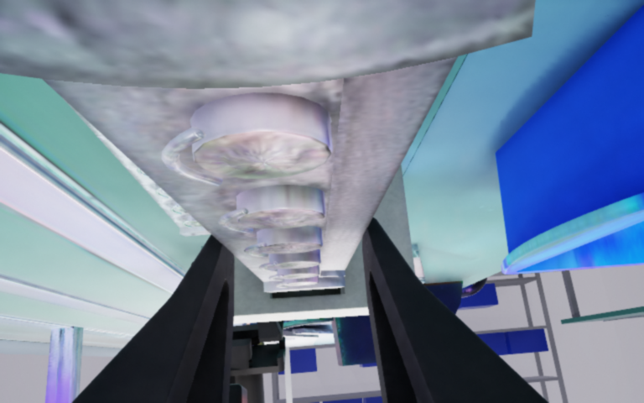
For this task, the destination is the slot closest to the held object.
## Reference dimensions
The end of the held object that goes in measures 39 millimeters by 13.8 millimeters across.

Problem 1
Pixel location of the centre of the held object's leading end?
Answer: [304, 276]

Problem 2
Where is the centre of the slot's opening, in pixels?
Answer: [307, 282]

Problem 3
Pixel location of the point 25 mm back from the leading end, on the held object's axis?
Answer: [303, 270]

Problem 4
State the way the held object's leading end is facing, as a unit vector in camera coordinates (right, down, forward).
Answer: [-0.01, 0.25, 0.97]

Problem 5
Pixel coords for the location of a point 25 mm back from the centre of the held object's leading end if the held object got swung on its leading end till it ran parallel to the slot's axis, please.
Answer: [305, 266]

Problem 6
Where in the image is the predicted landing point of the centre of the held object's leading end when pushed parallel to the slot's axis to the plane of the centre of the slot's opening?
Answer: [303, 282]

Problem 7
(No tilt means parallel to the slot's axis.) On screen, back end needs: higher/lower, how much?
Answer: Higher, 4°

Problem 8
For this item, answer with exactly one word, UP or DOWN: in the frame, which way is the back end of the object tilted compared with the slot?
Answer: DOWN

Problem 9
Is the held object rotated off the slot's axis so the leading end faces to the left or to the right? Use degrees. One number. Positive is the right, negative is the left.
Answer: 2

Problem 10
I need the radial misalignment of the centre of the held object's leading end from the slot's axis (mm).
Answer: 1.7
